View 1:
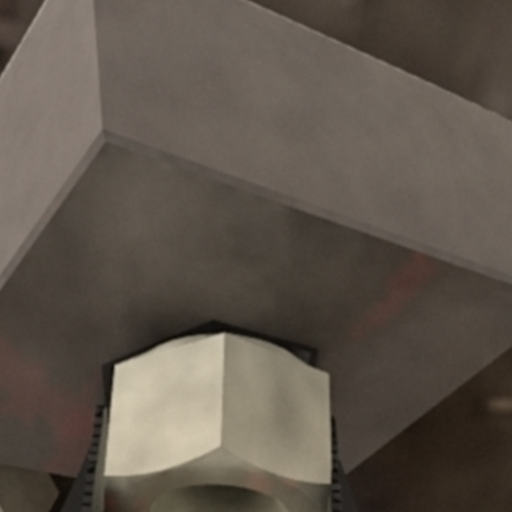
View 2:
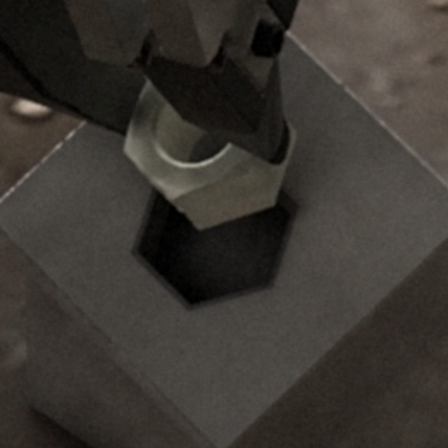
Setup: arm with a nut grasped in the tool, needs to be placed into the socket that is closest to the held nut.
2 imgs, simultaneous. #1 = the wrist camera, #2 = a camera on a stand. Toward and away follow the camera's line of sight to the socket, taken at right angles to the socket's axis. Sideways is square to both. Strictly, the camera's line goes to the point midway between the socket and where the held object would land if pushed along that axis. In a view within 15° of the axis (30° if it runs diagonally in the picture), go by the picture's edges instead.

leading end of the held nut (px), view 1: [220, 390]
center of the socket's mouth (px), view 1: [209, 391]
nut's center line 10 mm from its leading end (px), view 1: [217, 481]
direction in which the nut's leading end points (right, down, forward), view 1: [0.01, -0.82, 0.58]
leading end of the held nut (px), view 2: [227, 161]
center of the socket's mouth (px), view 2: [215, 229]
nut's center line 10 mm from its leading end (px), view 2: [204, 134]
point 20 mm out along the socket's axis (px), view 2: [185, 182]
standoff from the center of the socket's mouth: 6 mm
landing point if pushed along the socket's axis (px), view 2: [235, 175]
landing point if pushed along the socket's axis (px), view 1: [214, 343]

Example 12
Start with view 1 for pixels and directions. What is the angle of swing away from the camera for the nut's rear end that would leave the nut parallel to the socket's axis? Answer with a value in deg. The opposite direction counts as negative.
2

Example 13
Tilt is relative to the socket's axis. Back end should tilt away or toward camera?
away

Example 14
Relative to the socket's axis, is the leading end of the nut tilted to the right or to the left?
right

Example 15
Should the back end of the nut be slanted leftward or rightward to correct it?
It should be slanted rightward.

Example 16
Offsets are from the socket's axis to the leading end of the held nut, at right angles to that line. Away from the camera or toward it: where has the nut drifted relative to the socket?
Toward it

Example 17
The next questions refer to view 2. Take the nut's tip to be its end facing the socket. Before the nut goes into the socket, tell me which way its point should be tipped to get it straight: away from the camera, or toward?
Away

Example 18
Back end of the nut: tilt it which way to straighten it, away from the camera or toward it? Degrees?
Toward the camera, 6°
